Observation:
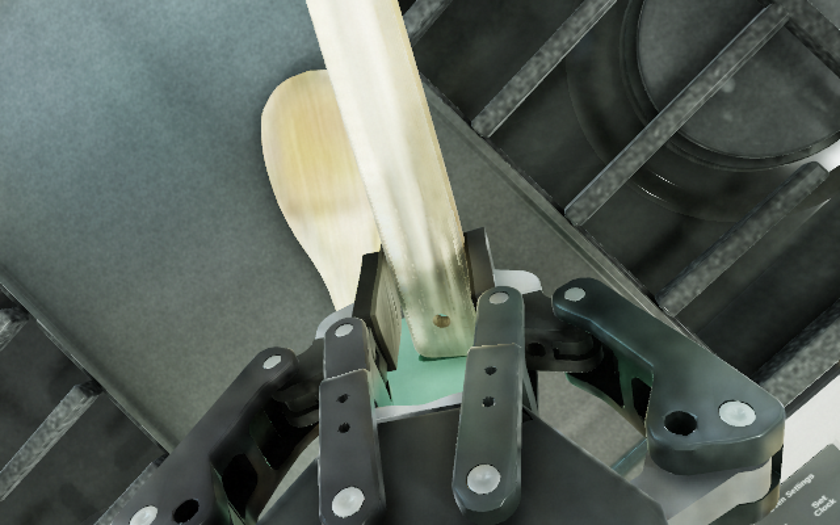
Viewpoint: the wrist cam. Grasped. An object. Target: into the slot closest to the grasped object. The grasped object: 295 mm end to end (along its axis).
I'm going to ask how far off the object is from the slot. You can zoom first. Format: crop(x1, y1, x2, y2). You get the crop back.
crop(400, 120, 680, 400)
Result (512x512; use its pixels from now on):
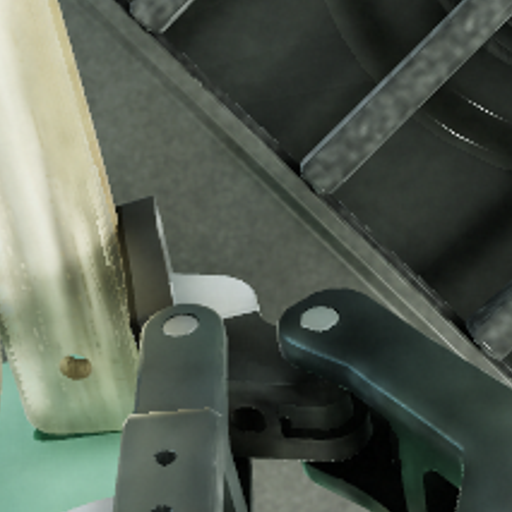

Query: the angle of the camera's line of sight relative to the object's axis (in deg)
43 degrees

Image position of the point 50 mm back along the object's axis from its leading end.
[35, 229]

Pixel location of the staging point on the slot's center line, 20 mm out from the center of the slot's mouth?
[70, 342]

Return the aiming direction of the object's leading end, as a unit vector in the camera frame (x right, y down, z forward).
[0.24, 0.76, 0.61]

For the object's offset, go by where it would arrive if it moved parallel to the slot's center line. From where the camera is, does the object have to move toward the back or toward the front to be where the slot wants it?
back

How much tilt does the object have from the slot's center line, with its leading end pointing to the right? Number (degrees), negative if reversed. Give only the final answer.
-1

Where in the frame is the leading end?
[95, 421]

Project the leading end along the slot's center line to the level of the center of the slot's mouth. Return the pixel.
[98, 428]

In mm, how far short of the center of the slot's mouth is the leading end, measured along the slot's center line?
1.8 mm

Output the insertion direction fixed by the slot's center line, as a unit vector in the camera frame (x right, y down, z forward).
[0.29, 0.87, 0.40]

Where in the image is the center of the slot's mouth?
[98, 424]

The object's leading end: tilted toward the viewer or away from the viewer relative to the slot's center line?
Away

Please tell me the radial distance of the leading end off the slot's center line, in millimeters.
1.6 mm
